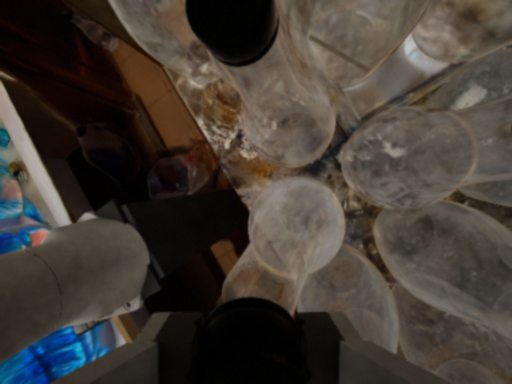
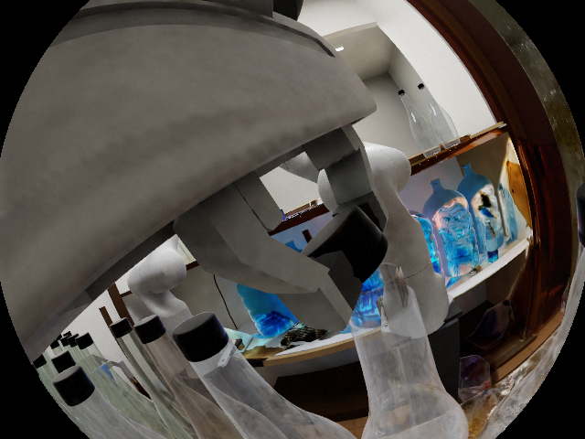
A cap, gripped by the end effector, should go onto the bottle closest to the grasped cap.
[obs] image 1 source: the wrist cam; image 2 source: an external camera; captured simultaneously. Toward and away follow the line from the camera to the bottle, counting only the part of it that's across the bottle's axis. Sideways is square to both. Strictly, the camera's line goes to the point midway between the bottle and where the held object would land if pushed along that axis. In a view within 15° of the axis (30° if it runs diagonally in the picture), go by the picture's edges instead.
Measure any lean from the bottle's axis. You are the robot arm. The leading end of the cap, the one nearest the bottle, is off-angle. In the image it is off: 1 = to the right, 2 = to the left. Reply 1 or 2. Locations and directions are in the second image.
1

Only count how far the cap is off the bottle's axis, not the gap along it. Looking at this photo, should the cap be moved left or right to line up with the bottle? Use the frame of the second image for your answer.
It should be moved right.
